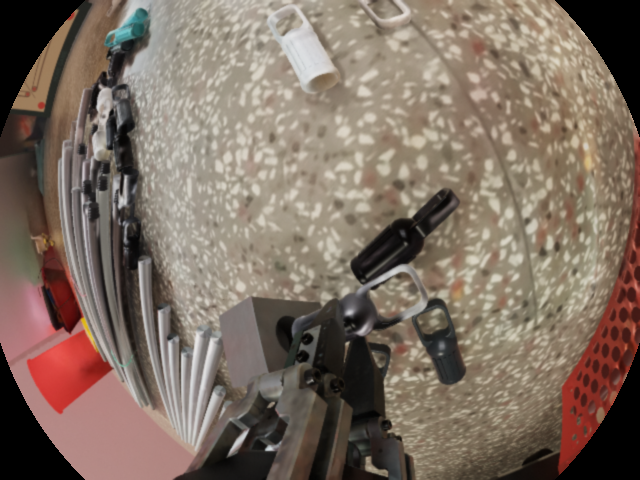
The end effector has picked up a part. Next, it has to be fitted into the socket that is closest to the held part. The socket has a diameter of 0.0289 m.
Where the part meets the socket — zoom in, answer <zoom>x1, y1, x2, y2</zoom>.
<zoom>250, 220, 510, 480</zoom>
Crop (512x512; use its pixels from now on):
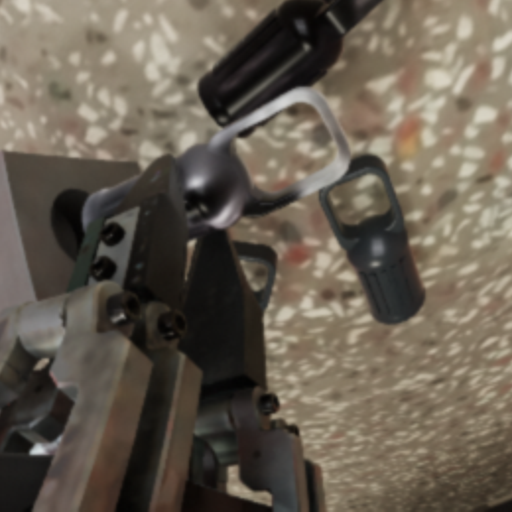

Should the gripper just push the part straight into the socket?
No. Swing the part's tail end 5° towards the camera, pivoting on its leading end. Move the part 5 mm up in the image and 2 mm towards the camera. Then push it straight in.
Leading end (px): [109, 230]
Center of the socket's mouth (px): [82, 226]
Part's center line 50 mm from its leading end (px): [241, 173]
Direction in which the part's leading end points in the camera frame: [-0.79, 0.51, 0.34]
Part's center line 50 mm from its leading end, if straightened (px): [236, 175]
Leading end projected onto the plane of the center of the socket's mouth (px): [91, 237]
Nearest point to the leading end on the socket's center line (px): [100, 219]
